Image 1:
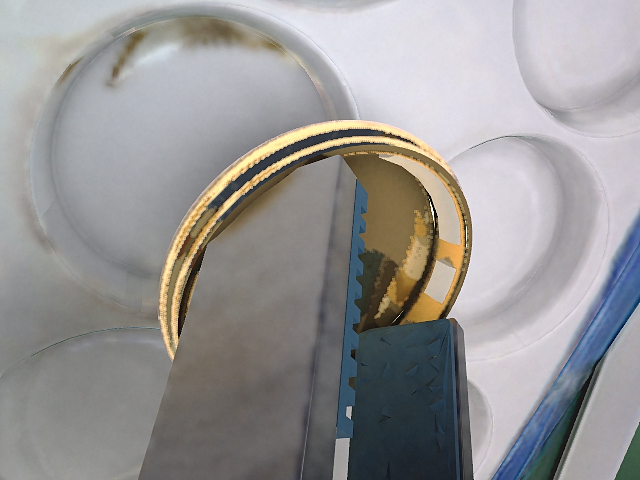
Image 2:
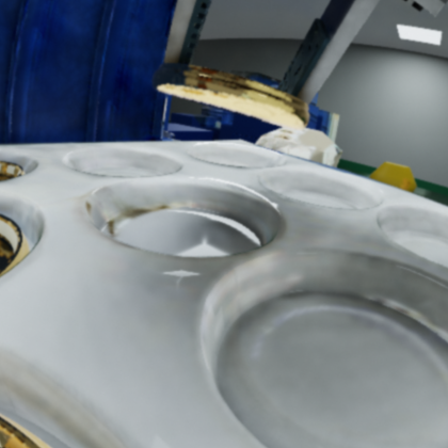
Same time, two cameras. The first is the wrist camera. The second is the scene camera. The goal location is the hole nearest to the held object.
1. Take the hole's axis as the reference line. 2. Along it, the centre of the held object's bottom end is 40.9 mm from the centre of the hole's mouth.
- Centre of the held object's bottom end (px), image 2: (227, 110)
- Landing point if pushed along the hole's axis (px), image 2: (214, 202)
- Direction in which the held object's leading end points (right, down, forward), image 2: [-0.28, 0.94, 0.18]
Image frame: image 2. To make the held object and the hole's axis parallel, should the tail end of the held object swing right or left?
Left
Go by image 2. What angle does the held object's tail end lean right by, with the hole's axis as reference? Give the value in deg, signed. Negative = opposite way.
8
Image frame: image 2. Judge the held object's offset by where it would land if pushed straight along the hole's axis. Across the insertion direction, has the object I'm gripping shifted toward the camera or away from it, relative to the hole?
It has shifted away from the camera.
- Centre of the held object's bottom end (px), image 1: (316, 268)
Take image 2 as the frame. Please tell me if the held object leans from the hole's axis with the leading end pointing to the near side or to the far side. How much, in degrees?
2° to the near side
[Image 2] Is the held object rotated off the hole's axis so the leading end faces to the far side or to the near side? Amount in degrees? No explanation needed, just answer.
2° to the near side
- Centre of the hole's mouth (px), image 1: (214, 178)
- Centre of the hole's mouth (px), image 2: (185, 204)
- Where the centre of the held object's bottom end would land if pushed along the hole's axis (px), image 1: (263, 198)
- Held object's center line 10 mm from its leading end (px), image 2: (234, 87)
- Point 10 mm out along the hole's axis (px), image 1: (222, 192)
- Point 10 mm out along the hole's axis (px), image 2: (187, 181)
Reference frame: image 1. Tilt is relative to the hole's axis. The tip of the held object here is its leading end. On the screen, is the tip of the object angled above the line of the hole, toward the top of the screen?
Yes
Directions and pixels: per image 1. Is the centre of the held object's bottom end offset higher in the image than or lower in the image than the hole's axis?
Lower
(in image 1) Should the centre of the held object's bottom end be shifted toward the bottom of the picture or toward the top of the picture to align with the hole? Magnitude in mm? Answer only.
7 mm up
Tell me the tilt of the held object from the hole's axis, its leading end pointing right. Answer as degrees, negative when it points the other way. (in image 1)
-5
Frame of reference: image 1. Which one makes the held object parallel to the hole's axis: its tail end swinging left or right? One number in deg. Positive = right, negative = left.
-5
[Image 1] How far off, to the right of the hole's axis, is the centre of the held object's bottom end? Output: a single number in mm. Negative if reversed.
13
